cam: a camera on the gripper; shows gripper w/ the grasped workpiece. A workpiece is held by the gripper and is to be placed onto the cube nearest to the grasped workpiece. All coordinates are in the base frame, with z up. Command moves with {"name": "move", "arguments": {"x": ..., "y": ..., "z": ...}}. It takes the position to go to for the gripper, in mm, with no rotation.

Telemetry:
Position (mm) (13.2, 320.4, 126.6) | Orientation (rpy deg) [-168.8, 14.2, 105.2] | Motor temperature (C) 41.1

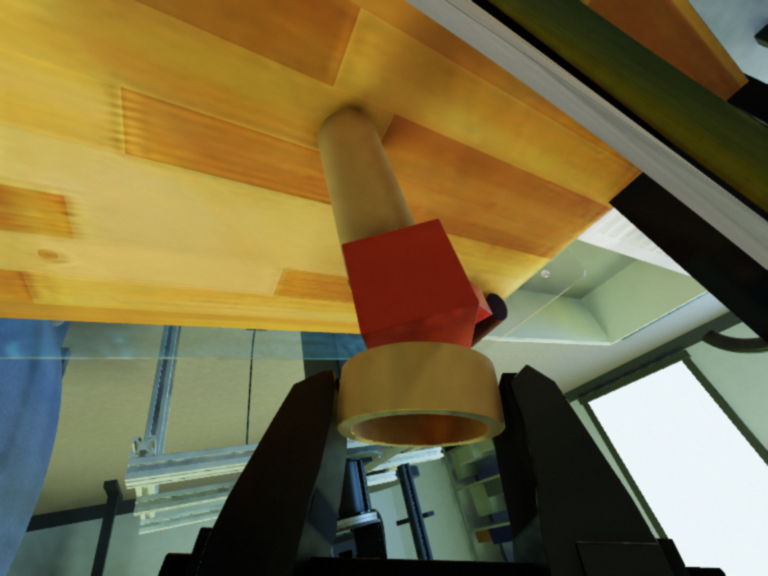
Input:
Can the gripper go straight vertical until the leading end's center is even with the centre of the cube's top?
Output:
{"name": "move", "arguments": {"x": 13.2, "y": 320.4, "z": 121.1}}
